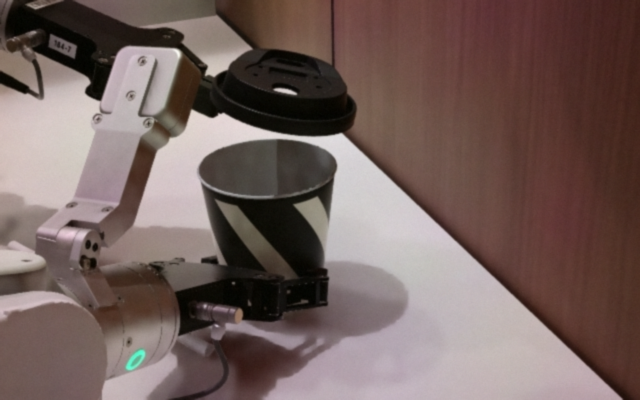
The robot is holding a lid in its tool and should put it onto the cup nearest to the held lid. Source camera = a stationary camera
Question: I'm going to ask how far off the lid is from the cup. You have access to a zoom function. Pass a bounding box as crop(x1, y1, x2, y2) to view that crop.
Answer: crop(170, 0, 450, 280)
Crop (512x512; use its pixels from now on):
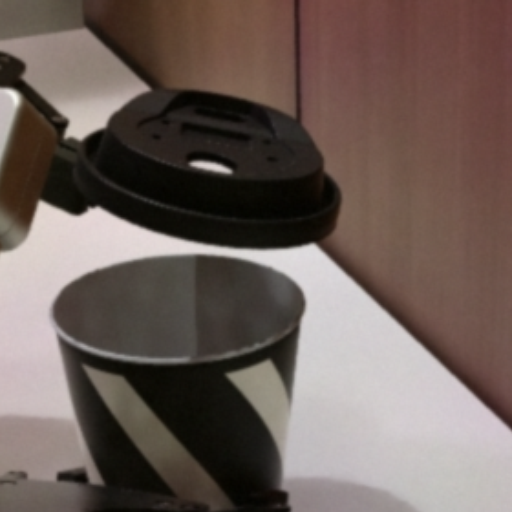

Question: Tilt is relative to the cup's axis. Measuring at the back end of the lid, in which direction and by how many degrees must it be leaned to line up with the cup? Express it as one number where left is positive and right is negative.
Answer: +13°

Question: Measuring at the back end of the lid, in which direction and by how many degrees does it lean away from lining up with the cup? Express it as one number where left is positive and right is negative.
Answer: -13°

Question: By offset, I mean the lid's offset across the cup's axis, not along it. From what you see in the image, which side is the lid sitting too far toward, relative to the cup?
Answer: The right

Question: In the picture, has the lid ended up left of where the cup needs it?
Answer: No
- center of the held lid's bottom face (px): [205, 195]
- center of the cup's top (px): [177, 303]
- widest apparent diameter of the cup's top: 257 px
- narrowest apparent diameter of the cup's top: 106 px
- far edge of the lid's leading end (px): [202, 151]
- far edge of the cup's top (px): [176, 253]
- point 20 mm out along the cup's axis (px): [175, 249]
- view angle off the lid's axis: 70°
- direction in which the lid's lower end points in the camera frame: [-0.19, 0.89, 0.41]
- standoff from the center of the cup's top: 39.4 mm
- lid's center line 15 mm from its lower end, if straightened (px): [204, 153]
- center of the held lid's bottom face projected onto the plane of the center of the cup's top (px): [210, 302]
